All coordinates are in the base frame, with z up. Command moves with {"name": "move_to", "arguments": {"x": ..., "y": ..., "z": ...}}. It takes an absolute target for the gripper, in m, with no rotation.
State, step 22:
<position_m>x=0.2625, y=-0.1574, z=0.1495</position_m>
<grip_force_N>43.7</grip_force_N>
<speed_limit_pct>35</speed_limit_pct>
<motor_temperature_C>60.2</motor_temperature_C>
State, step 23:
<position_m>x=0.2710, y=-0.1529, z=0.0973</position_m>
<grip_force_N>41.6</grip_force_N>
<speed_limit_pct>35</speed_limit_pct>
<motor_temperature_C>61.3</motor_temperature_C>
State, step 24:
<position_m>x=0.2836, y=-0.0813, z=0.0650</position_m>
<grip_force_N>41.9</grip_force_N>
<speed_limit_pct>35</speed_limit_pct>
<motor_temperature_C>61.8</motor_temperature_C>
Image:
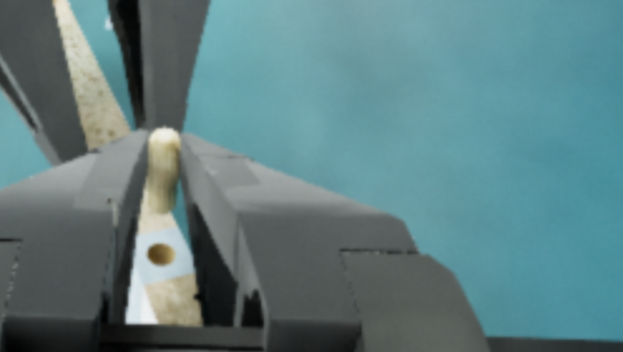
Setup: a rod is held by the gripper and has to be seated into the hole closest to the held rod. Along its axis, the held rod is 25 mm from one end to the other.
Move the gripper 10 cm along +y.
{"name": "move_to", "arguments": {"x": 0.2836, "y": 0.0187, "z": 0.0650}}
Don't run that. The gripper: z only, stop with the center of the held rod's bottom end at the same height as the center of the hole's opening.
{"name": "move_to", "arguments": {"x": 0.2836, "y": -0.0813, "z": 0.0513}}
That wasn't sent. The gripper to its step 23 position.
{"name": "move_to", "arguments": {"x": 0.2710, "y": -0.1529, "z": 0.0973}}
